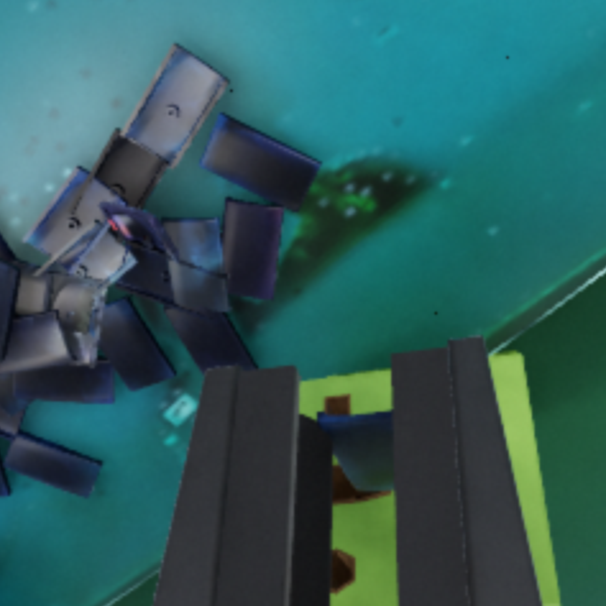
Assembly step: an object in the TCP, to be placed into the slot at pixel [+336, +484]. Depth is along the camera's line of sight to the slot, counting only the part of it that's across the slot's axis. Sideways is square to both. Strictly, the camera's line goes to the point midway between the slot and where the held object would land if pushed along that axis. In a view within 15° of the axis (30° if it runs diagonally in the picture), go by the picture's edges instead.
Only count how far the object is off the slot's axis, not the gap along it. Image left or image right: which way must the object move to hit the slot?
Image left
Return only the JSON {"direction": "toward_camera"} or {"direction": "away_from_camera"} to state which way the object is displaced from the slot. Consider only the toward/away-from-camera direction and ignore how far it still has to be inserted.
{"direction": "toward_camera"}
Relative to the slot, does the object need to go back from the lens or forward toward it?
Back from the lens, 13 mm.
